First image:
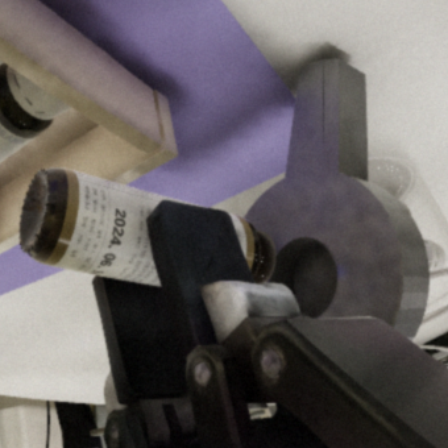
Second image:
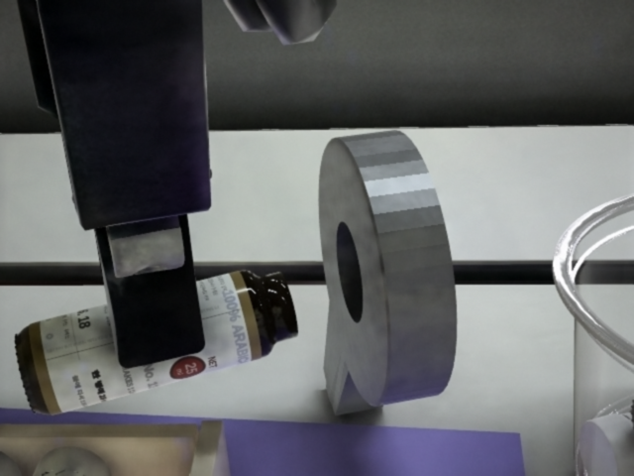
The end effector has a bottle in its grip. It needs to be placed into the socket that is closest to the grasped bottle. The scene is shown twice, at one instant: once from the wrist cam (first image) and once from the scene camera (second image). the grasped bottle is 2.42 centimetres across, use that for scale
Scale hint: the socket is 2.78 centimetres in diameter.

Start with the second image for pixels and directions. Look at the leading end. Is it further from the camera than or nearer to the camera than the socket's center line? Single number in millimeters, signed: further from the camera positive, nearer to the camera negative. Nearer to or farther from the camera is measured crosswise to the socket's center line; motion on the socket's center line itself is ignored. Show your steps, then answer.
The second image: leading end at [288, 304], socket at [349, 272]
The first image: leading end at [255, 259], socket at [301, 279]
Let g be the gap along the axis, d the offset away from the second image's camera, and s the offset downward in the second image
s ≈ 6.0 mm
In the second image it looks 17.6 mm out along the axis: 0.98 g + 0.21 d = 17.6
In the first image it looks -4.7 mm across the axis (down is positive): -0.87 d - 0.5 s = -4.7
Solving: g = 17.5 mm, d = 2.0 mm
=> 2.0
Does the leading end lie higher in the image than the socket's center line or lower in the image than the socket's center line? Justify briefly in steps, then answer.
Leading end at [288, 304], socket at [349, 272]
Gap along the axis ≈ 17.6 mm
Pushed straight in, it lands at [351, 294]
Its miss has a component of 22.1 px toward the bottom of the picture
Scale that way ≈ 3.67 px/mm
Offset = 22.1 / 3.67 = 6.0 mm
=> Lower
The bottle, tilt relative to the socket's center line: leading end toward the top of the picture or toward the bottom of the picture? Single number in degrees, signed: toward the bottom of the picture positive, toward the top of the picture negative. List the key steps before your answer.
Leading end at [288, 304]
50 mm back along its center line: [103, 352]
If it were straight, that would be at [100, 334]
The difference has a component of 18.9 px toward the bottom of the picture
At about 3.86 px/mm, that's 18.9 / 3.86 = 4.9 mm
Its tail end leans asin(4.9 / 50) = 6° that way, so its leading end points toward the top of the picture
=> -6
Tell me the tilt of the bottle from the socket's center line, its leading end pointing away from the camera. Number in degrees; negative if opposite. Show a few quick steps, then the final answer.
If it were straight, the bottle would be seen about 82° from end-on
It's seen about 81° from end-on
Its tail end leans 82 - 81 = 1° nearer to the camera, so its leading end points further from the camera
=> 1
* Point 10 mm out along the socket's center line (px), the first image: [281, 277]
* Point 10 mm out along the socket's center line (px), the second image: [313, 277]
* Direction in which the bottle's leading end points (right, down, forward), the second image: [0.95, -0.24, 0.20]
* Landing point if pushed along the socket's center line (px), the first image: [293, 264]
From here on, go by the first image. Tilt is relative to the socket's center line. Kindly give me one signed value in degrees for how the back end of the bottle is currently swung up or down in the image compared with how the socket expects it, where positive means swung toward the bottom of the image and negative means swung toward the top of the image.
-2°
